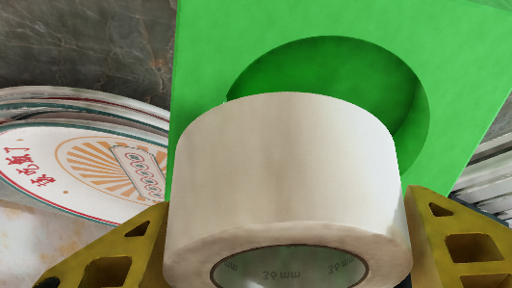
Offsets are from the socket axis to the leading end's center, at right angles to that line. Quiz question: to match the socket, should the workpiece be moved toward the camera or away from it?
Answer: Toward it
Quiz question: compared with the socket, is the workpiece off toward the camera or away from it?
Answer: Away from it
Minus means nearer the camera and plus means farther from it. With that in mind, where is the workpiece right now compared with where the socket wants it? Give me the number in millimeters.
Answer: +2.2 mm
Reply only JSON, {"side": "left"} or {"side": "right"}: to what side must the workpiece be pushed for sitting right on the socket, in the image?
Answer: {"side": "right"}
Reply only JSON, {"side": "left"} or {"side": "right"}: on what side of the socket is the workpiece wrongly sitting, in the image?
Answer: {"side": "left"}
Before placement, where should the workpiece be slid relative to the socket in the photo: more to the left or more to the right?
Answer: It should be slid more to the right.
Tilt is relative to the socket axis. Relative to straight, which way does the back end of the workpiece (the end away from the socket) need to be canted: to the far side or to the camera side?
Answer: Camera side
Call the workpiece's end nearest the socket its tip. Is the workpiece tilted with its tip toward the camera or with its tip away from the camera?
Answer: It's tilted 16° with its tip toward the camera.
